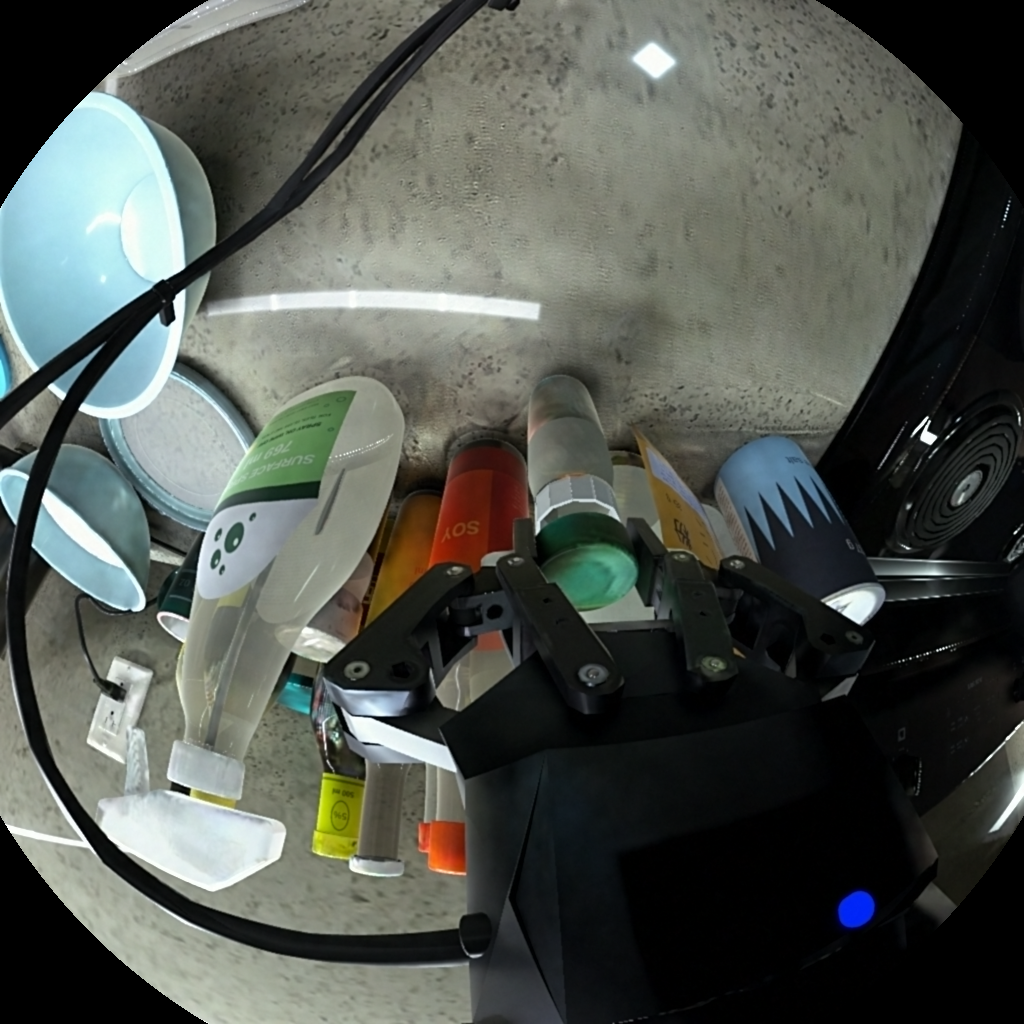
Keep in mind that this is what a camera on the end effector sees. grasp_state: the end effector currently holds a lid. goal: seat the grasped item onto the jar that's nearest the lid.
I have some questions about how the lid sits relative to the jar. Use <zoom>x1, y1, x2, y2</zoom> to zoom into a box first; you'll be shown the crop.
<zoom>490, 480, 660, 650</zoom>
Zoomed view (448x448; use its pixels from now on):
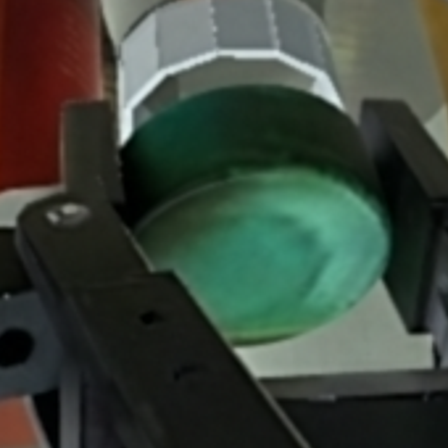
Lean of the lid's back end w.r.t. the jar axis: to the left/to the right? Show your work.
Leading end at [237, 182]
10 mm back along its center line: [246, 230]
If it were straight, that would be at [244, 235]
The difference has a component of 2.7 px to the right
At about 6.71 px/mm, that's 2.7 / 6.71 = 0.4 mm
Its back end leans asin(0.4 / 10) = 2° that way, so its leading end points to the left
Answer: right
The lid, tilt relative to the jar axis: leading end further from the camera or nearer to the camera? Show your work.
If it were straight, the lid would be seen about 53° from end-on
It's seen about 46° from end-on
Its back end leans 53 - 46 = 7° nearer to the camera, so its leading end points further from the camera
Answer: further
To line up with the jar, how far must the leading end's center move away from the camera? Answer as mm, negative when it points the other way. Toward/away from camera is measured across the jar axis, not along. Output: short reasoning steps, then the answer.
Leading end at [237, 182], jar at [232, 128]
Gap along the axis ≈ 11.6 mm
Pushed straight on, it lands at [230, 126]
Its miss has a component of 2.2 px nearer to the camera
Scale that way ≈ 4.0 px/mm
Offset = 2.2 / 4.0 = 0.6 mm
Answer: +0.6
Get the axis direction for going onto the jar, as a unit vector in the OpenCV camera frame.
[0.01, -0.73, 0.68]
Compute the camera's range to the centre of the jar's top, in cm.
17.6 cm
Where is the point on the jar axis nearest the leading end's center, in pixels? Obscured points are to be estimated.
[239, 184]
